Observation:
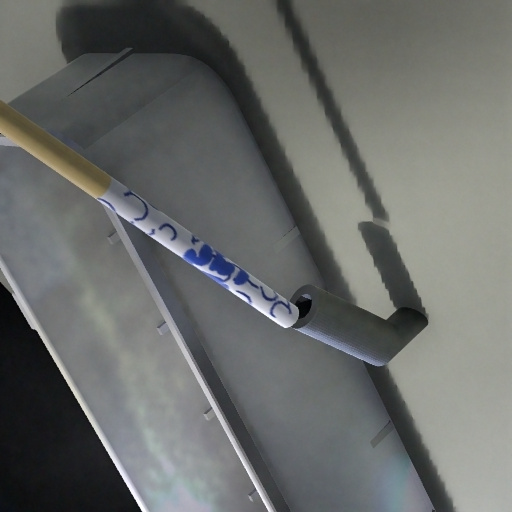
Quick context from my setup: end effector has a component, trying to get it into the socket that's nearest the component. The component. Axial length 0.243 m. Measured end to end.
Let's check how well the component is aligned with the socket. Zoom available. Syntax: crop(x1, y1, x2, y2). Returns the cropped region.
crop(200, 260, 340, 400)
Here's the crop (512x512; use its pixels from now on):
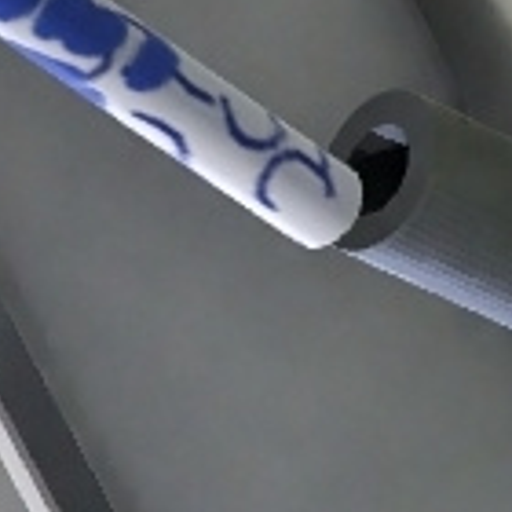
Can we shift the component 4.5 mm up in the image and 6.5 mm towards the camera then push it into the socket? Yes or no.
No. That move goes the wrong way. Tilt the component's back end 8° down in the image, pivoting on its leading end. Move the component 4.5 mm up in the image and 6.5 mm away from the camera. Then guide it straight in.
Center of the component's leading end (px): [335, 213]
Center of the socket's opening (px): [375, 169]
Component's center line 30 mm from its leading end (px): [72, 30]
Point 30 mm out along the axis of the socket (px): [97, 40]
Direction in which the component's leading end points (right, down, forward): [0.68, 0.48, 0.55]
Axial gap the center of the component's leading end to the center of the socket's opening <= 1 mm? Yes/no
No
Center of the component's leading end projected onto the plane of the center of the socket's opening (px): [397, 241]
